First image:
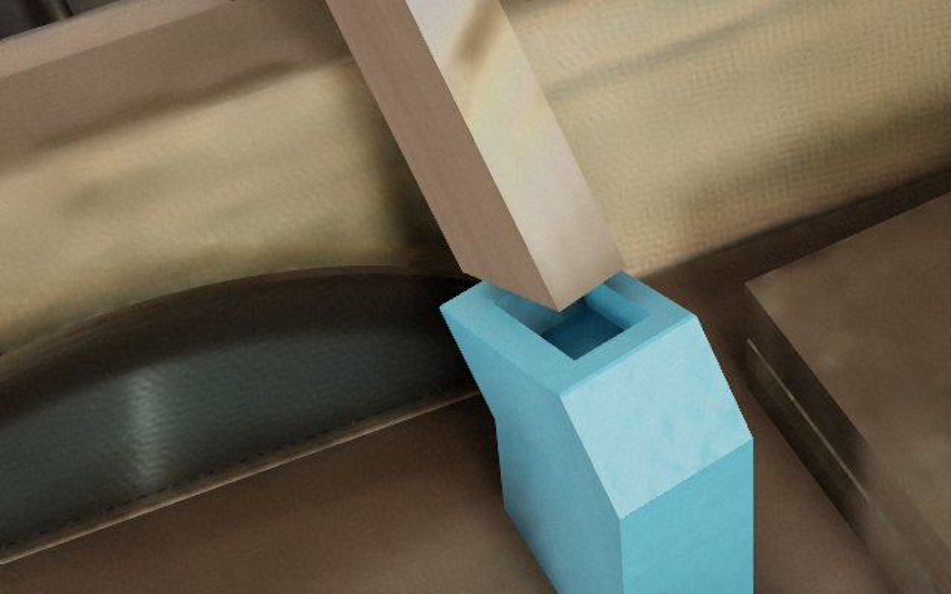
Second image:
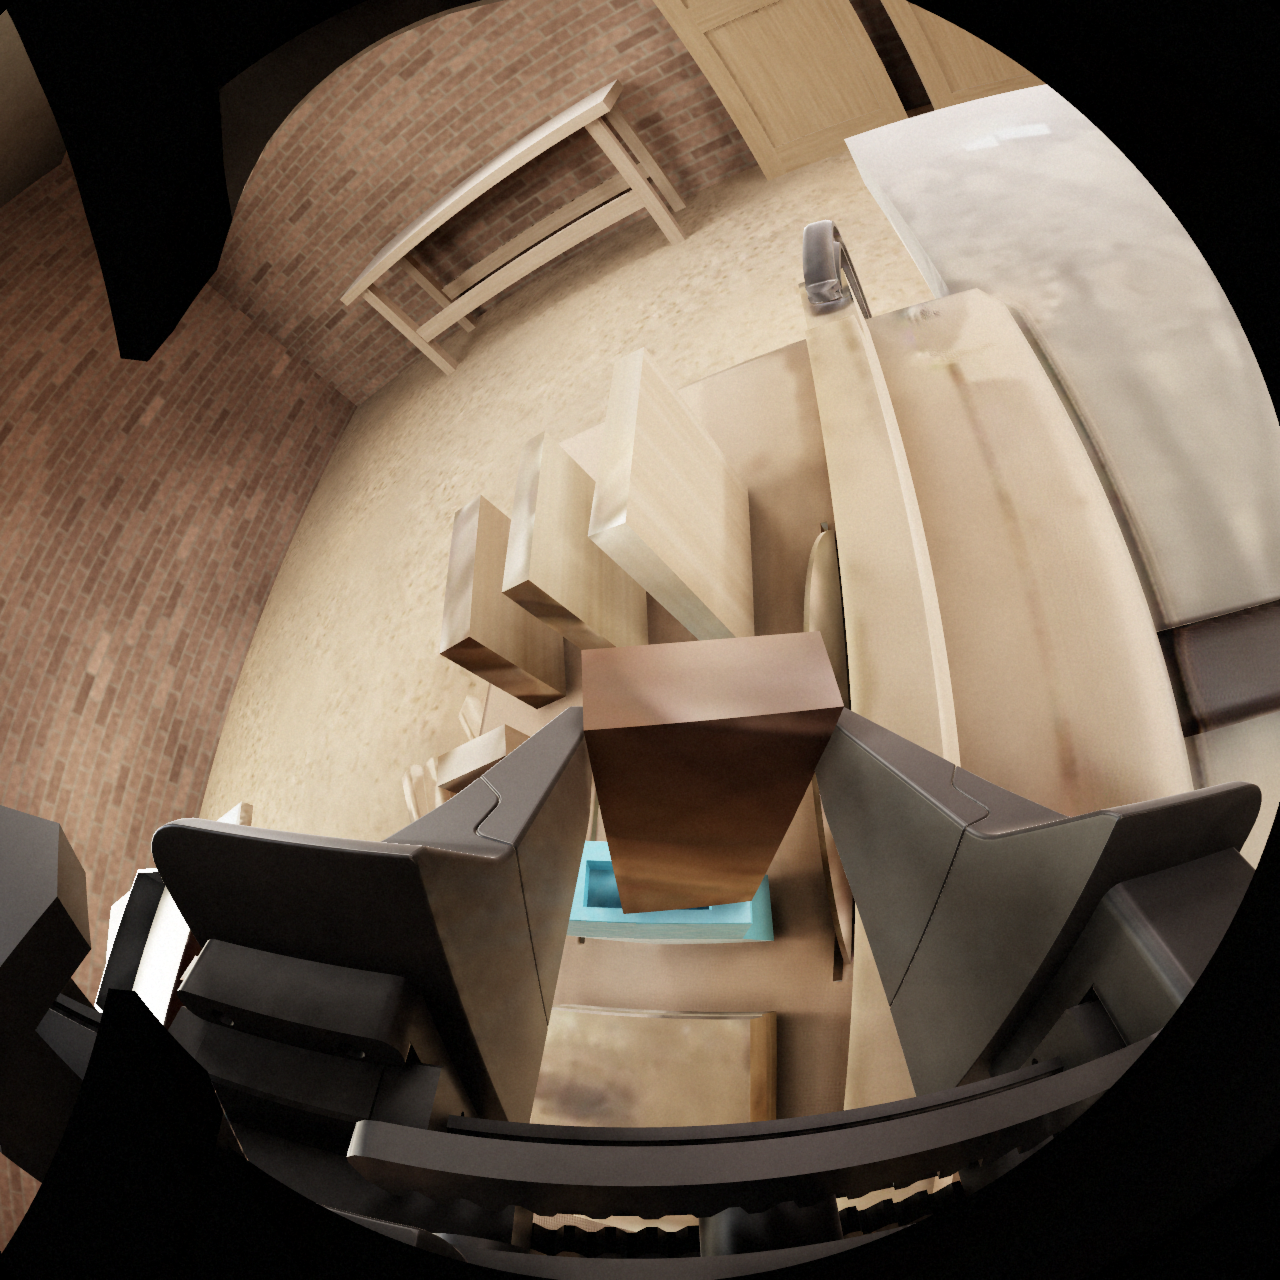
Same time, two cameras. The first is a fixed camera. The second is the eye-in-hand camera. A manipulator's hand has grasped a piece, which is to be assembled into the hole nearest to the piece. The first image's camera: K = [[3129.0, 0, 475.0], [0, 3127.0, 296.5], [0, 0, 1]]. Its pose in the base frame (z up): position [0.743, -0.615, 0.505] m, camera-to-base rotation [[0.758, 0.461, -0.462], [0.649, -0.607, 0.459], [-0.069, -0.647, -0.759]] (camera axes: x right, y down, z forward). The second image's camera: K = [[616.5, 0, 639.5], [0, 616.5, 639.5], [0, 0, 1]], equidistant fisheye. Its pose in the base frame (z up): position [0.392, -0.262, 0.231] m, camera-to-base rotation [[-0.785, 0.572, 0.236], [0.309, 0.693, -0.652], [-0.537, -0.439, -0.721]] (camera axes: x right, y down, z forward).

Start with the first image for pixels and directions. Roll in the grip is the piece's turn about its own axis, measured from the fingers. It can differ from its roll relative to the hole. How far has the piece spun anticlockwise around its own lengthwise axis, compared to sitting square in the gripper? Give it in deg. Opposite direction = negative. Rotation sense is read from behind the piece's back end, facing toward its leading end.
4

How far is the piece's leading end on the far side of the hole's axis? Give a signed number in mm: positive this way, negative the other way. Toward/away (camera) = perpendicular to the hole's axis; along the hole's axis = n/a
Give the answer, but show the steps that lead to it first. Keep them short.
The first image: leading end at [542, 269], hole at [570, 308]
The second image: leading end at [685, 885], hole at [647, 885]
Let g be the gap along the axis, d the offset away from the first image's camera, and s the offset to the right in the first image
s ≈ -1.6 mm
In the first image it looks 9.3 mm out along the axis: 0.92 g + 0.39 d = 9.3
In the second image it looks 12.3 mm across the axis (right is positive): 0.95 d - 0.31 s = 12.3
Solving: g = 4.8 mm, d = 12.4 mm
=> 12.4

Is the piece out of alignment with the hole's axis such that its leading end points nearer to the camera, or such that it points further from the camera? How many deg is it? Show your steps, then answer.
Leading end at [542, 269]
50 mm back along its center line: [432, 47]
If it were straight, that would be at [434, 46]
The difference has a component of 0.3 px nearer to the camera
At about 1.62 px/mm, that's 0.3 / 1.62 = 0.2 mm
Its back end leans asin(0.2 / 50) = 0° that way
=> 0 degrees

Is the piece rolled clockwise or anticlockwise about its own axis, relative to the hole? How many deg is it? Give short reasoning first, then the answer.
Across its leading end, its midline runs from [509, 291] to [575, 247]
Matched to the hole, that would run from [507, 290] to [576, 248]
So it's rolled about 6° anticlockwise
=> Anticlockwise, 6 degrees
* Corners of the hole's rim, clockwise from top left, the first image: [493, 303], [566, 260], [651, 314], [574, 360]
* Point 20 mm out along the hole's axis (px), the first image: [527, 220]
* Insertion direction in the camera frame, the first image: [0.41, 0.83, 0.38]
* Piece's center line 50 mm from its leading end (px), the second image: [692, 831]
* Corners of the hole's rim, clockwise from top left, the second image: [586, 860], [711, 862], [711, 909], [583, 906]
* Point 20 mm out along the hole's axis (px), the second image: [646, 868]
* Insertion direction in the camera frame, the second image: [0.03, 0.63, 0.78]
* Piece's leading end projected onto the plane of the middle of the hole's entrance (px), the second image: [684, 889]
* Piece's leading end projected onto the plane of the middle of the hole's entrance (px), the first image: [552, 289]
